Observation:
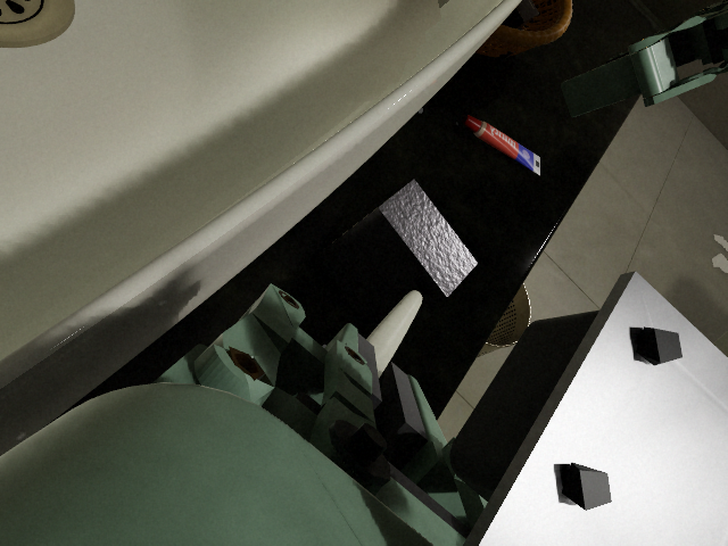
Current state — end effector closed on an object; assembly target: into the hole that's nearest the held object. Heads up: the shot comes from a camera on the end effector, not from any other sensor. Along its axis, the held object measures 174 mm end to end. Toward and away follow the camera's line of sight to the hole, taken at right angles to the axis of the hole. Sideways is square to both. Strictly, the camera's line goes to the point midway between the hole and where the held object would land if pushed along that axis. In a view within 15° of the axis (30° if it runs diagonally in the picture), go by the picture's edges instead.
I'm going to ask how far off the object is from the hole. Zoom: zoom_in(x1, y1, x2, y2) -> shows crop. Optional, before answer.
zoom_in(340, 230, 470, 360)
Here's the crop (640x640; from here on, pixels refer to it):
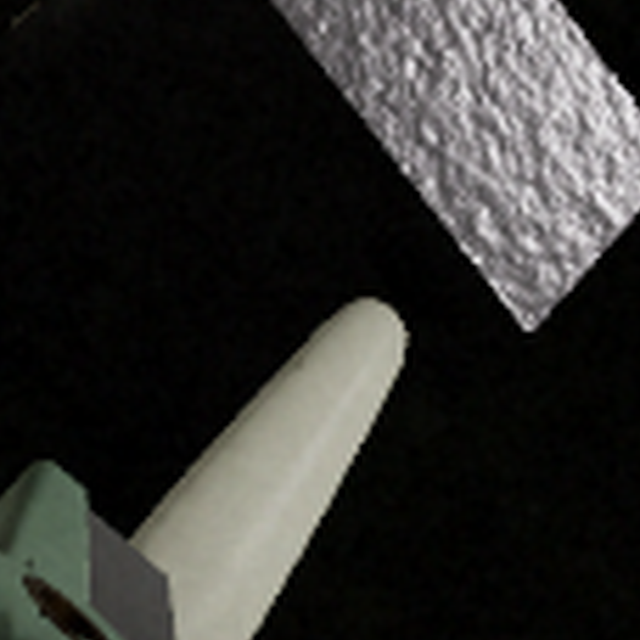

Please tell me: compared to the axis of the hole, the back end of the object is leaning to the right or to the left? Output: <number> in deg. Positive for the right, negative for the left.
6

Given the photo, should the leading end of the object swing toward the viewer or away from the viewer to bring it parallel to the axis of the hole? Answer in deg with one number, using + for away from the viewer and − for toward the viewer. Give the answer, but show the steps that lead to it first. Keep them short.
If it were straight, the object would be seen about 52° from end-on
It's seen about 44° from end-on
Its back end leans 52 - 44 = 8° toward the viewer, so its leading end points away from the viewer
Final answer: -8

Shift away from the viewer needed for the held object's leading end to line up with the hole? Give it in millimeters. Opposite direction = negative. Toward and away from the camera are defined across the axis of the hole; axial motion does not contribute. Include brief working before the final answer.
Leading end at [388, 311], hole at [406, 275]
Gap along the axis ≈ 8.9 mm
Pushed straight in, it lands at [442, 255]
Its miss has a component of 39.6 px toward the viewer
Scale that way ≈ 7.05 px/mm
Offset = 39.6 / 7.05 = 5.6 mm
Final answer: 5.6

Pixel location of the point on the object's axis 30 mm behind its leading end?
[235, 526]

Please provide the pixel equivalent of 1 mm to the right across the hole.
11.0
